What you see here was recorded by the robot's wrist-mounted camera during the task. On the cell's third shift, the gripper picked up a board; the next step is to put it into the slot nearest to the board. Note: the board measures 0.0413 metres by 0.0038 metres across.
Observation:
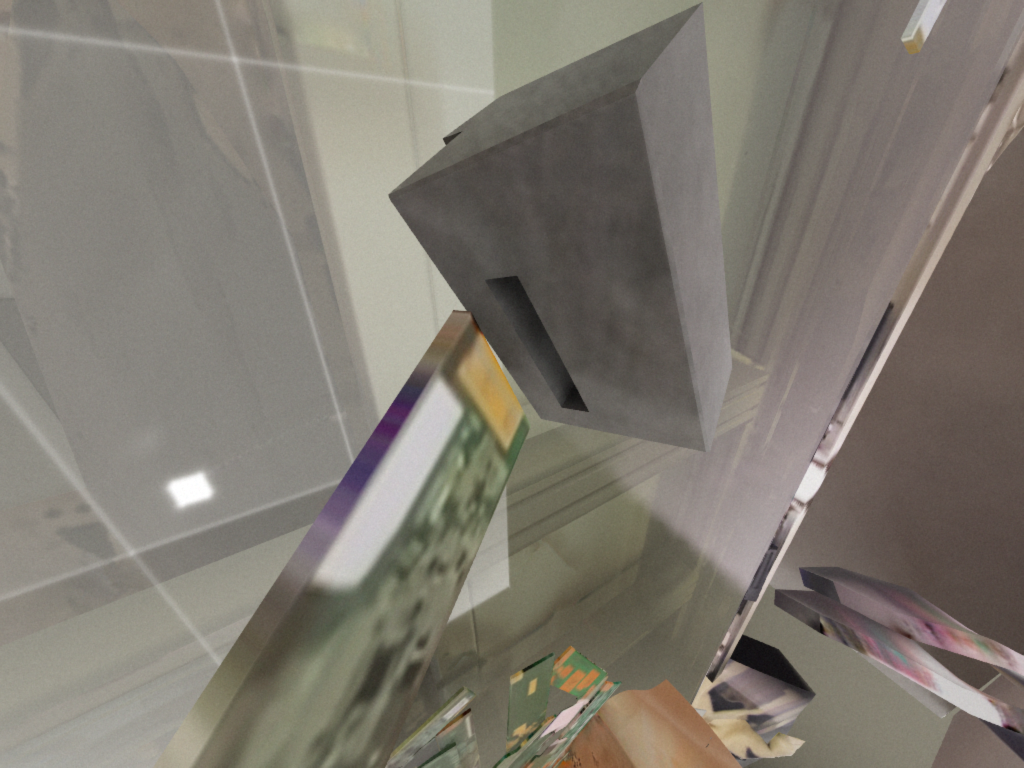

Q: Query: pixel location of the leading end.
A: (500, 377)
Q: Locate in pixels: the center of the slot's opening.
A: (543, 354)
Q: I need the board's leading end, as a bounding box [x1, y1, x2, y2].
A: [455, 306, 531, 426]
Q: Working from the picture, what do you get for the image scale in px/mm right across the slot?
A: 4.0
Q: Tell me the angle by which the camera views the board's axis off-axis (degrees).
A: 62.0°
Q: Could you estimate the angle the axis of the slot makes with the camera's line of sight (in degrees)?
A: 57.3°
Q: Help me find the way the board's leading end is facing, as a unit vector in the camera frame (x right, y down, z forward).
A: [0.38, -0.80, 0.47]
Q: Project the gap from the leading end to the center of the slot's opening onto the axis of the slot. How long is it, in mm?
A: 14.1 mm
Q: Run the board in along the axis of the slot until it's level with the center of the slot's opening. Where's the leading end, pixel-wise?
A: (529, 332)
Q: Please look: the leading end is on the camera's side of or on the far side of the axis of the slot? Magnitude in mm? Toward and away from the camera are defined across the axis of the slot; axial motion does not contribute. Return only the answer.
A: Camera's side, 5.0 mm
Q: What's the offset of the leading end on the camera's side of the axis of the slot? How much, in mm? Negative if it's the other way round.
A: 5.0
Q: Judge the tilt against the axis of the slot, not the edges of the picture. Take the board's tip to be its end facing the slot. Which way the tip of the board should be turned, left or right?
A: It should be turned to the right.
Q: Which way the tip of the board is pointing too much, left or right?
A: It points too much to the left.
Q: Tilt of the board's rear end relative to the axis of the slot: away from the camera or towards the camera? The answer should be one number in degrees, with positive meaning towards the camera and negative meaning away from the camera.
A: 2.0
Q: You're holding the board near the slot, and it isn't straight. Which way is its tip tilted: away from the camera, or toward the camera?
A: away
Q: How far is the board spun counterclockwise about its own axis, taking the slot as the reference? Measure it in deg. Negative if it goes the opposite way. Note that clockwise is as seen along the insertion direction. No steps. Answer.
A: -12.3
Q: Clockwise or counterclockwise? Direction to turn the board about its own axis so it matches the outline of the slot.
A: Counterclockwise
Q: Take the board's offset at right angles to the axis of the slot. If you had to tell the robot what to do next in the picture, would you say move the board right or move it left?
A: I'd say move it right.
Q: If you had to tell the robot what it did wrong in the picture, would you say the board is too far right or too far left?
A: I'd say it's too far left.
